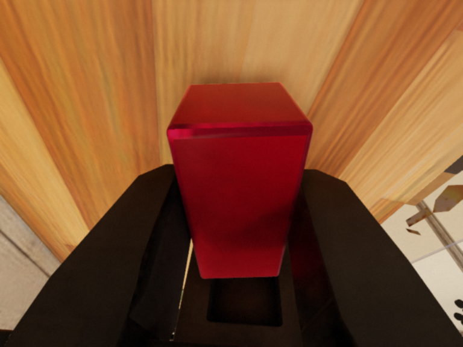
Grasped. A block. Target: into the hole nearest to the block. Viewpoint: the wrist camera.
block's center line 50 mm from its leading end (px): (237, 137)
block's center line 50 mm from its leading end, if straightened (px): (236, 145)

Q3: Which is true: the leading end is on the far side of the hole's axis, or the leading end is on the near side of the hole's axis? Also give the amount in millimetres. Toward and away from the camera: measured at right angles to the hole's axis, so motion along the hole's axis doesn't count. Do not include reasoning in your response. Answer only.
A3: far side, 9.4 mm

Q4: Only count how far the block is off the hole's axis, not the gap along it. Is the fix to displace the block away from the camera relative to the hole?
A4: No
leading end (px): (238, 242)

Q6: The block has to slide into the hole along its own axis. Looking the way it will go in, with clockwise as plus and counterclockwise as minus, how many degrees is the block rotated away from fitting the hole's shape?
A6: -5°

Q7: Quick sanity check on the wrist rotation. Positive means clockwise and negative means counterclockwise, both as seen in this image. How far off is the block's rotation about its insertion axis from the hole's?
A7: -5°
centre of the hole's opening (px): (244, 280)
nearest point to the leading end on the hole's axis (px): (245, 264)
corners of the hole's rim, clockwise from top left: (215, 244), (275, 247), (283, 327), (205, 321)
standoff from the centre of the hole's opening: 16.1 mm

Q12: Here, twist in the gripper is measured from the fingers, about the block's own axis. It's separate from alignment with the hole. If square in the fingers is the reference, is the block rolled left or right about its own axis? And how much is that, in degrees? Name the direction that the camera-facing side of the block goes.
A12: right, 4°
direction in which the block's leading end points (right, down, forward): [0.02, 0.78, 0.62]

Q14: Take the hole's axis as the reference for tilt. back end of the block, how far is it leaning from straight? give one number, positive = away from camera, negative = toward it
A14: +5°
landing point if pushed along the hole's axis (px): (238, 259)
